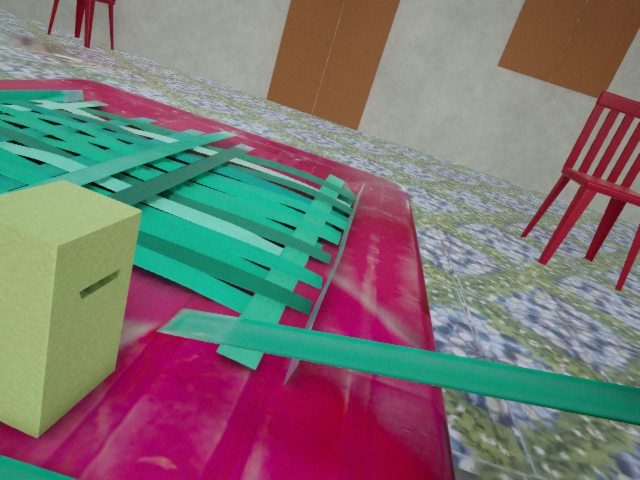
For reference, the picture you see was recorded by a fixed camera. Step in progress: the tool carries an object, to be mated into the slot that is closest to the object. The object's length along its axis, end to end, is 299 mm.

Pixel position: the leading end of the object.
(169, 319)

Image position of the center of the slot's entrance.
(101, 283)

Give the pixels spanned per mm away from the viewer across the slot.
1.8

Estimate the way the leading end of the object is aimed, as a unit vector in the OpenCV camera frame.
[-0.97, -0.13, 0.22]

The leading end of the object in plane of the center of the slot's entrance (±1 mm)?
no

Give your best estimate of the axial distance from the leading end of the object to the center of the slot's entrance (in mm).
18

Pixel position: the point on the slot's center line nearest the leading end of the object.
(158, 307)

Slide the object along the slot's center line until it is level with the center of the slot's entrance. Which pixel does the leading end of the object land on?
(116, 297)

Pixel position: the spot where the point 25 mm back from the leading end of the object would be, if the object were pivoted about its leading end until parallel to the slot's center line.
(244, 351)

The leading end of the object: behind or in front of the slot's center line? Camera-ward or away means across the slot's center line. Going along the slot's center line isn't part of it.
behind

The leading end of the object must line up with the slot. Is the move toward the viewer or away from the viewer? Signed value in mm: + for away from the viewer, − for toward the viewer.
-12

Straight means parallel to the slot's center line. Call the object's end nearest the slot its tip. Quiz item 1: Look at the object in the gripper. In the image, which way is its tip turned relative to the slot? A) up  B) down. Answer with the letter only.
B

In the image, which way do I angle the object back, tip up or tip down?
Tip up

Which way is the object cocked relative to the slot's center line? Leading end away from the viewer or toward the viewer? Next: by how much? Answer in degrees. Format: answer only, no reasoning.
10° away

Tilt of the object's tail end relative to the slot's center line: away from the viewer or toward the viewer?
toward
